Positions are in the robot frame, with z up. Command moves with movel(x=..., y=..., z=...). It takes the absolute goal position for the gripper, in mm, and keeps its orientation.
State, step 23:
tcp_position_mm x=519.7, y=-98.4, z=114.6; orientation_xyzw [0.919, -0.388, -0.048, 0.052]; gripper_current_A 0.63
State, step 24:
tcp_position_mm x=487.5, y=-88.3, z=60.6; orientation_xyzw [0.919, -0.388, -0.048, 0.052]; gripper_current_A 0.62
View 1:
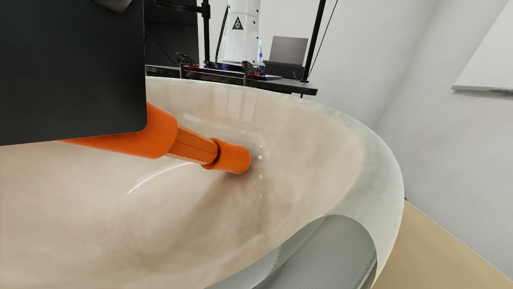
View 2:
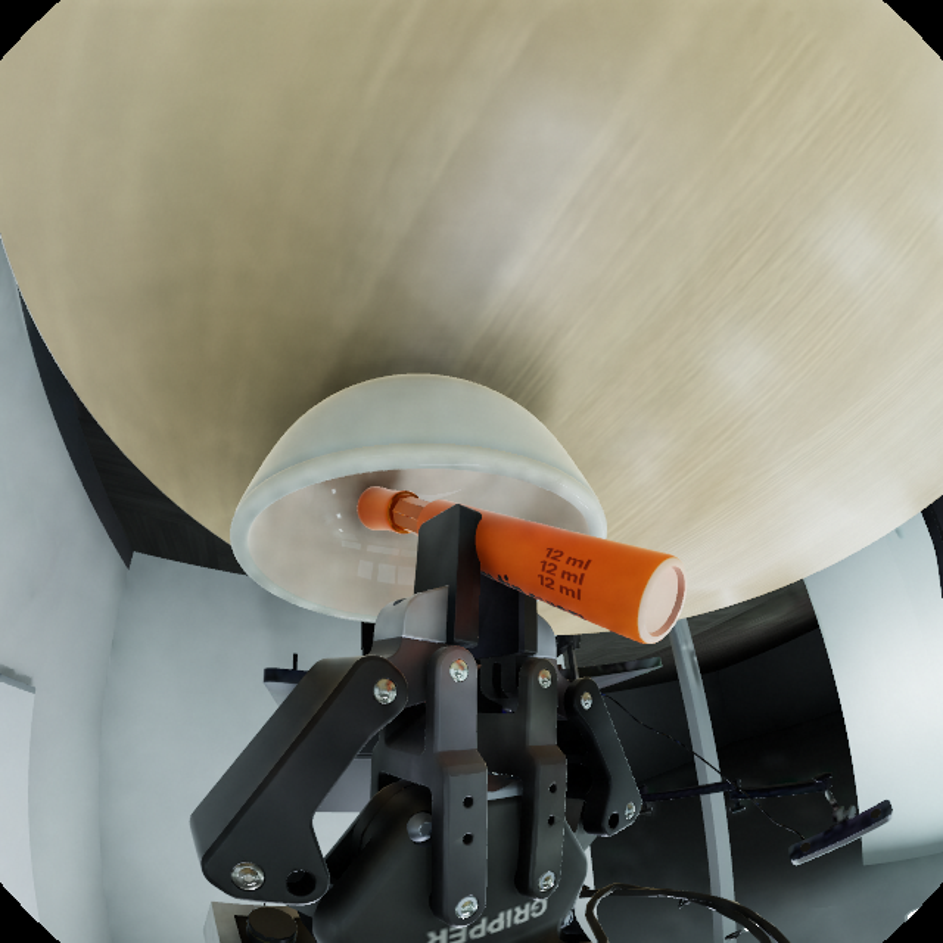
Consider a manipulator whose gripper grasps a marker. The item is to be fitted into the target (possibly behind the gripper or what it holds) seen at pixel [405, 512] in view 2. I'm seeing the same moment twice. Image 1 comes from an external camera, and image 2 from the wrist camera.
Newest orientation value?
[0.919, -0.388, -0.048, 0.052]

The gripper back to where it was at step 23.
movel(x=519.7, y=-98.4, z=114.6)
